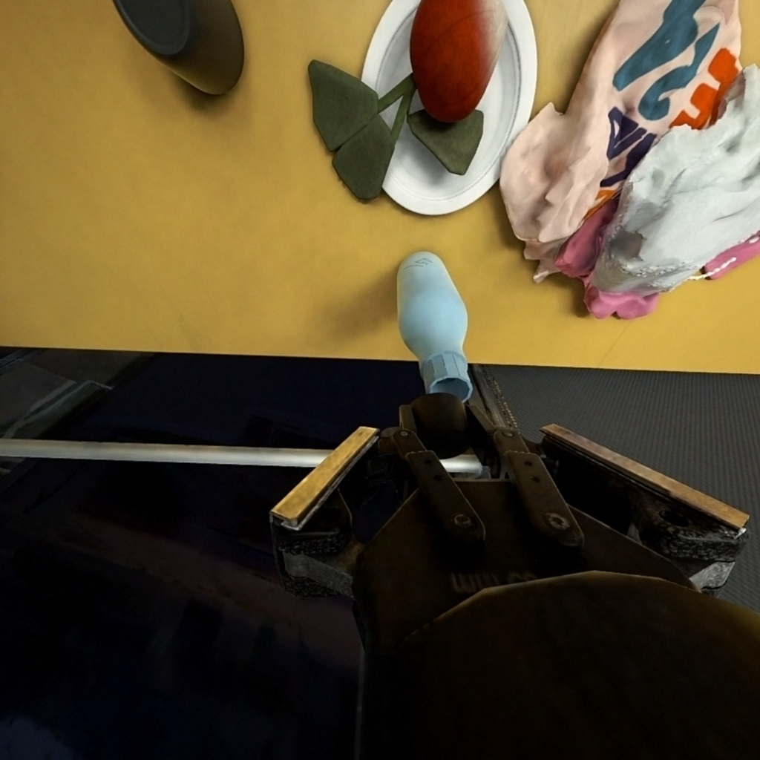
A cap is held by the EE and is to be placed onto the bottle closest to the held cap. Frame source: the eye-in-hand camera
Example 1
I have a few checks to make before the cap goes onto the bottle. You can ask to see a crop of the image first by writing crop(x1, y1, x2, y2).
crop(360, 330, 500, 470)
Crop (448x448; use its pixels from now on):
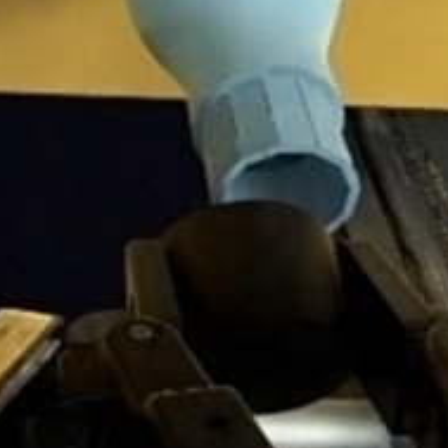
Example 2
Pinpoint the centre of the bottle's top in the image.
(285, 200)
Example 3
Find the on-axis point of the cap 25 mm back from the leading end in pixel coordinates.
(259, 362)
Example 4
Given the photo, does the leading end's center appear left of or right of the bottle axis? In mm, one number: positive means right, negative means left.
-11.8
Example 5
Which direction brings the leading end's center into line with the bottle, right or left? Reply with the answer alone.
right
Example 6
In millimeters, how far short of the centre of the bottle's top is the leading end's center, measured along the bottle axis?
13.0 mm
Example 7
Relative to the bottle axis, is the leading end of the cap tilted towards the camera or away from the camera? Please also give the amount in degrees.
towards, 4°
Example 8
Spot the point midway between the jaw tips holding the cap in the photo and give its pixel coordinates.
(241, 279)
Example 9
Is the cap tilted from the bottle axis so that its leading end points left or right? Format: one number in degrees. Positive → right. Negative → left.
1
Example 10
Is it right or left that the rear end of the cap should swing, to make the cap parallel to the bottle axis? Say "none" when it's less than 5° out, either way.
none
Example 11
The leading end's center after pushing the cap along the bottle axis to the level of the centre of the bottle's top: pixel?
(233, 215)
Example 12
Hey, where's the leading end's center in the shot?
(241, 258)
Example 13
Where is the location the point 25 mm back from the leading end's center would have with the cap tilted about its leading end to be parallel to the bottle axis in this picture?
(259, 356)
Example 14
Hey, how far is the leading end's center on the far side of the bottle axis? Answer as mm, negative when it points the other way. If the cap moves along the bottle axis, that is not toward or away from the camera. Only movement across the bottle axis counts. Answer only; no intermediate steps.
1.3
